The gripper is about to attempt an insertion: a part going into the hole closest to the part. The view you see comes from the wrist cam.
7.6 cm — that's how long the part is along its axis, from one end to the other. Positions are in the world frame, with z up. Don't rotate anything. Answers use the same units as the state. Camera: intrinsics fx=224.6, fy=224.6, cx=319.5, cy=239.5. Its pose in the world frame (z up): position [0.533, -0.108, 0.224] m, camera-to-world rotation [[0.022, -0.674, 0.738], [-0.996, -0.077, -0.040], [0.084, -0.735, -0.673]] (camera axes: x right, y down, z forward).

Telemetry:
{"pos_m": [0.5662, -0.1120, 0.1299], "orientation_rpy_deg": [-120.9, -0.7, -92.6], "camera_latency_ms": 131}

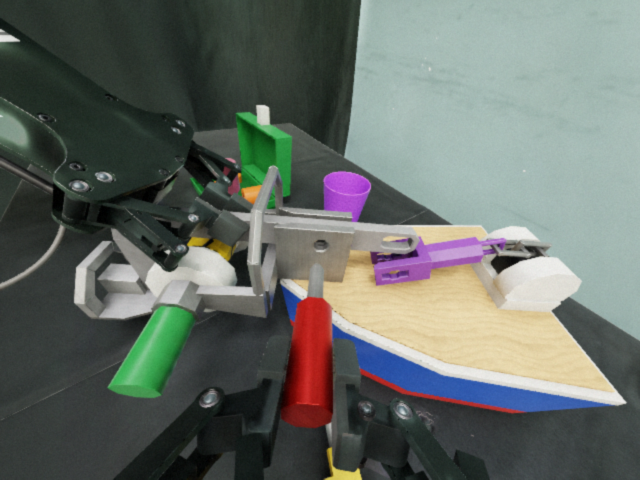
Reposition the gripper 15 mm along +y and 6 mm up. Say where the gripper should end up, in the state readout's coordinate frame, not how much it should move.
[0.5662, -0.0970, 0.1359]

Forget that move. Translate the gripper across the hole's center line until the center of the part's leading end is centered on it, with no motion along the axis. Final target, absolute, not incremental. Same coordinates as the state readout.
[0.5662, -0.1139, 0.1299]
